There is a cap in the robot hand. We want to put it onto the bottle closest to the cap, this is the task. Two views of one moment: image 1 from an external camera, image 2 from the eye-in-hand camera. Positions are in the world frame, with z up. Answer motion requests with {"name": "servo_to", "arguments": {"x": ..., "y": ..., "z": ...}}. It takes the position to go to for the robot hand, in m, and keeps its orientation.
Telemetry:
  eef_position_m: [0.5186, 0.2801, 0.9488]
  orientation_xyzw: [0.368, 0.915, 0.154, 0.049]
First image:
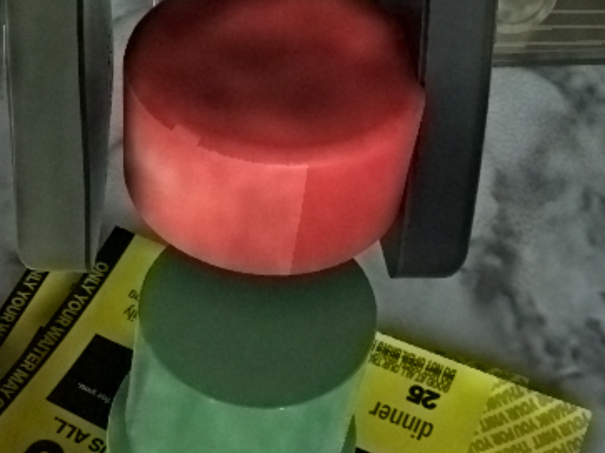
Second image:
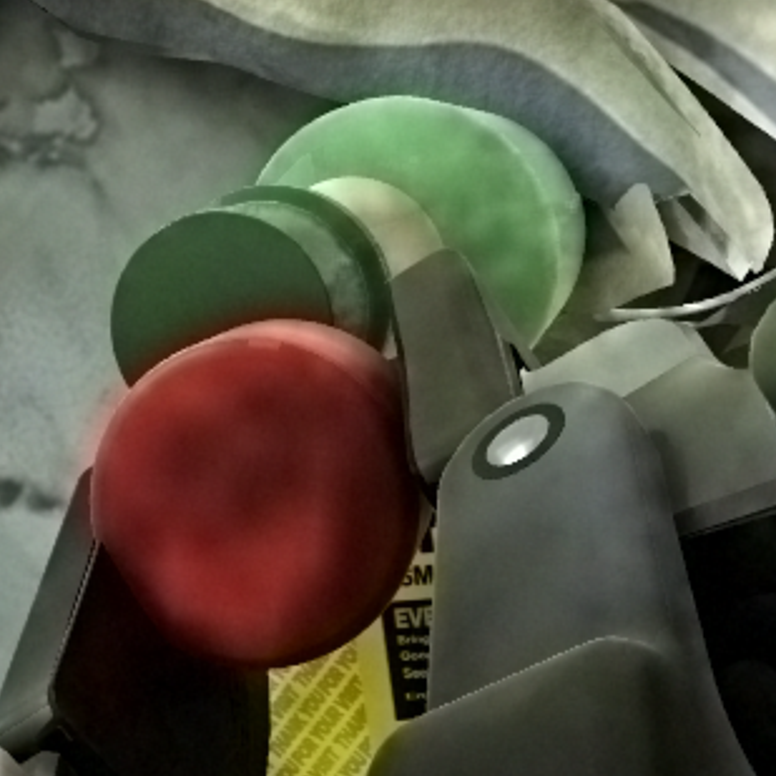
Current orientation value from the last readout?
[0.368, 0.915, 0.154, 0.049]
